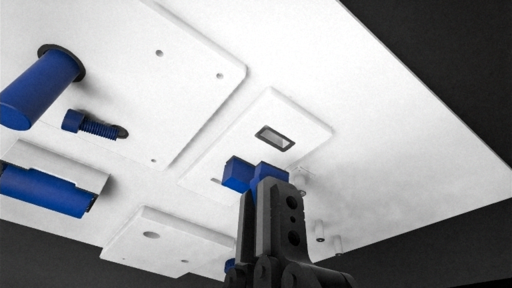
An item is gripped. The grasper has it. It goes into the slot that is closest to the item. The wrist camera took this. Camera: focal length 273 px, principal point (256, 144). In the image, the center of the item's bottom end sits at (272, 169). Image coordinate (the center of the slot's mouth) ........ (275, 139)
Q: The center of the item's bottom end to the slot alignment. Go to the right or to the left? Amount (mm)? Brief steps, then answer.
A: Leading end at (272, 169), slot at (275, 139)
Gap along the axis ≈ 23.2 mm
Pushed straight in, it lands at (273, 139)
Its miss has a component of 1.7 px to the left
Scale that way ≈ 1.62 px/mm
Offset = 1.7 / 1.62 = 1.0 mm
So: right, 1.0 mm

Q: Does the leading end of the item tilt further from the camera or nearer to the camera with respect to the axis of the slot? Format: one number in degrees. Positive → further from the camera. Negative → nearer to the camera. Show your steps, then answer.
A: If it were straight, the item would be seen about 53° from end-on
It's seen about 56° from end-on
Its back end leans 56 - 53 = 3° further from the camera, so its leading end points nearer to the camera
So: -3

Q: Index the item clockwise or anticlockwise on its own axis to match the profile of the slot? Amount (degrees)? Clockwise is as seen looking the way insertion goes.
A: clockwise, 6°

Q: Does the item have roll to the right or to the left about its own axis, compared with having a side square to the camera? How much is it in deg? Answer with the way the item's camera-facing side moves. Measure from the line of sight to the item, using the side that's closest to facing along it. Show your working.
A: Across its leading end, its midline runs from (258, 163) to (285, 175)
Square to the camera, that would run from (256, 167) to (288, 170)
So it's rolled about 30° to the right
So: right, 30°
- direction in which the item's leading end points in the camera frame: [0.11, -0.77, 0.63]
